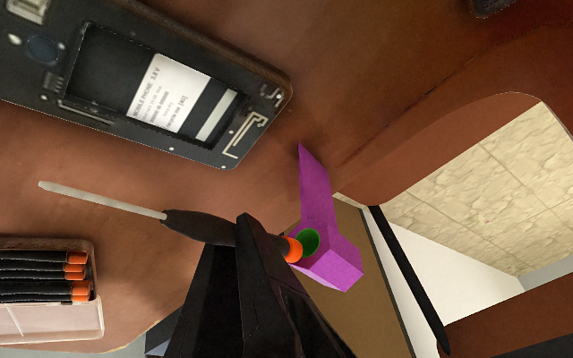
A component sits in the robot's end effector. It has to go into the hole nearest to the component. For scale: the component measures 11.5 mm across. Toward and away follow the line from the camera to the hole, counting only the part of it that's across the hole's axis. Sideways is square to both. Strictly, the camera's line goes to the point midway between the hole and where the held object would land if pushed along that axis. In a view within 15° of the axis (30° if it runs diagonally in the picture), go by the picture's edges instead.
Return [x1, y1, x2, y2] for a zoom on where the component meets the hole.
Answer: [260, 190, 360, 290]
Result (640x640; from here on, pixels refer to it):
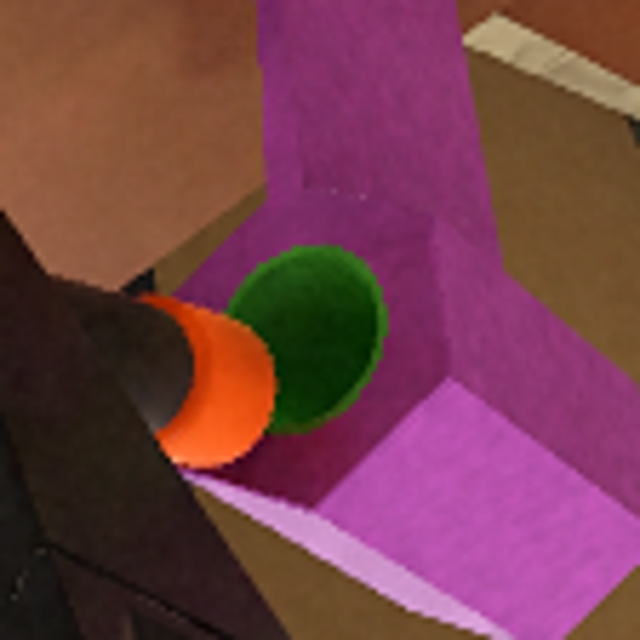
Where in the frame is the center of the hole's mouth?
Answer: (298, 338)
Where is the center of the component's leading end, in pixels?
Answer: (215, 391)
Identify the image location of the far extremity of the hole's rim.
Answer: (238, 299)
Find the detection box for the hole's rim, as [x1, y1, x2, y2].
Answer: [220, 253, 378, 426]
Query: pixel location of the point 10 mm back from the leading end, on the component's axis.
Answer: (151, 375)
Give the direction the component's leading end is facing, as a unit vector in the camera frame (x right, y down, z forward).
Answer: [0.48, 0.28, 0.83]
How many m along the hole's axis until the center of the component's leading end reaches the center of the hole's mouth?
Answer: 0.003 m
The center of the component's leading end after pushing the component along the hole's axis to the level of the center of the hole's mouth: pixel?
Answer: (238, 406)
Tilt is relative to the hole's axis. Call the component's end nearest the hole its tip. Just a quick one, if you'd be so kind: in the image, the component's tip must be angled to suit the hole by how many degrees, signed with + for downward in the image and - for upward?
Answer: +8°
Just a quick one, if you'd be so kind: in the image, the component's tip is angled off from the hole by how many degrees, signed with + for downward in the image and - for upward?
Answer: -8°
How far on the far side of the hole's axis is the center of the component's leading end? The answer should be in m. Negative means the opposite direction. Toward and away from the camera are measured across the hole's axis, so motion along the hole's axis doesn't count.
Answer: 0.001
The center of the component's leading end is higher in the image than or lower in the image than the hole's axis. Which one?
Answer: lower
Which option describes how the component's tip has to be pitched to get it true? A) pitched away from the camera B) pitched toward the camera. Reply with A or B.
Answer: B
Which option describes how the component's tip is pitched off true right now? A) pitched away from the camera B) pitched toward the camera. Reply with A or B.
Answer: A
